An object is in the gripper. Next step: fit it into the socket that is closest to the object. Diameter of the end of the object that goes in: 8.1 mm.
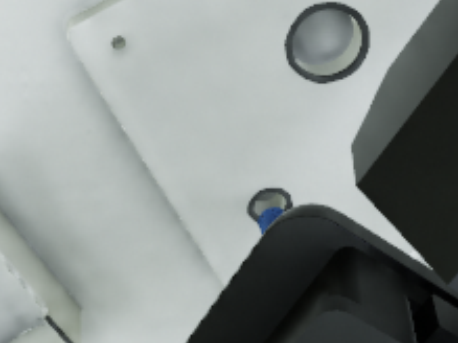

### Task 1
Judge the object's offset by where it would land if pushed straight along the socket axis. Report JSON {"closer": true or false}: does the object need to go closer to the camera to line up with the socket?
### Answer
{"closer": false}
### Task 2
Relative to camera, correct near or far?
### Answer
Far
